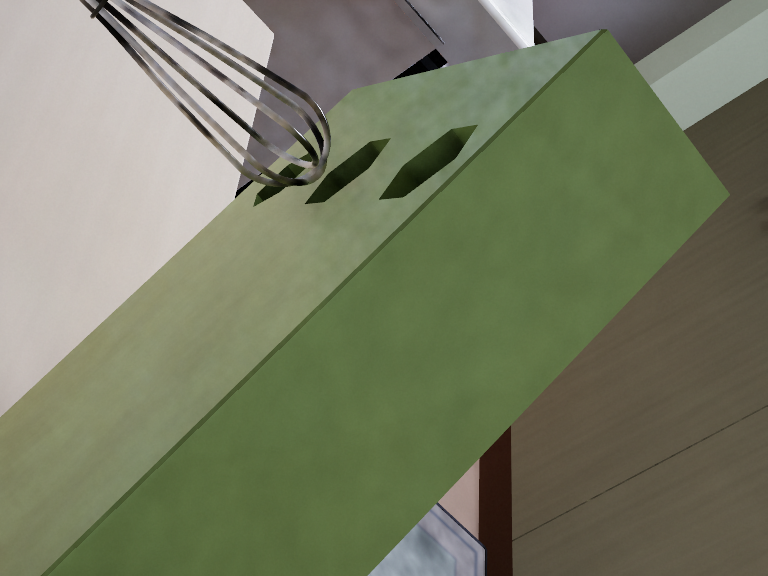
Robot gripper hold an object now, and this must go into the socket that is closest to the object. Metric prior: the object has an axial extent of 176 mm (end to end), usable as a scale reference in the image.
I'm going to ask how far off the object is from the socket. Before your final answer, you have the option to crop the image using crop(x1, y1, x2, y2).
crop(40, 0, 480, 440)
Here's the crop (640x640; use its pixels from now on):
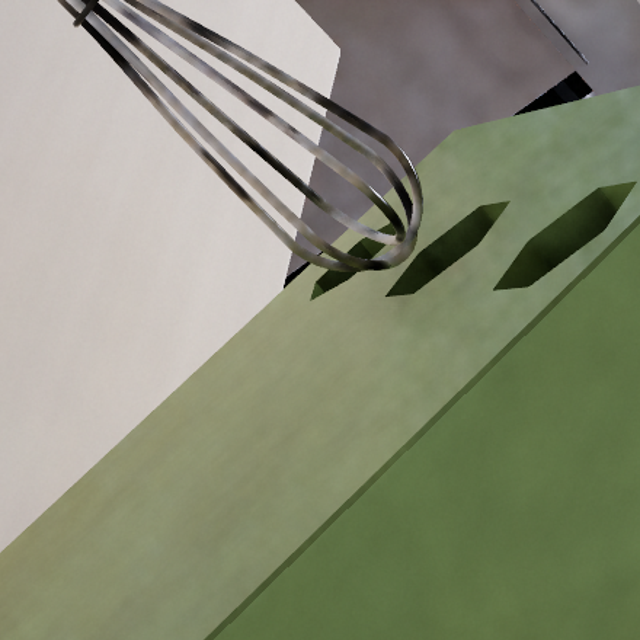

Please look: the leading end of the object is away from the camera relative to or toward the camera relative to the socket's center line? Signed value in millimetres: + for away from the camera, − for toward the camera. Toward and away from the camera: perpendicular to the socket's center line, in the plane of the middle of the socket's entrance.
-0.4

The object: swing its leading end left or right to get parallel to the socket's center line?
left

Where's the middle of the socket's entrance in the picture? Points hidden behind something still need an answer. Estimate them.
(447, 249)

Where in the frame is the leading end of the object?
(412, 252)

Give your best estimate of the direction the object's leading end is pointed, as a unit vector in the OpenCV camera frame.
[0.76, 0.60, 0.24]

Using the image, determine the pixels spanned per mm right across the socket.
8.2

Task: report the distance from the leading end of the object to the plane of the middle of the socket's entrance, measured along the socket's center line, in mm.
2.6

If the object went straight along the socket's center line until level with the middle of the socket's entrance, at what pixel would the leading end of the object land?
(425, 267)
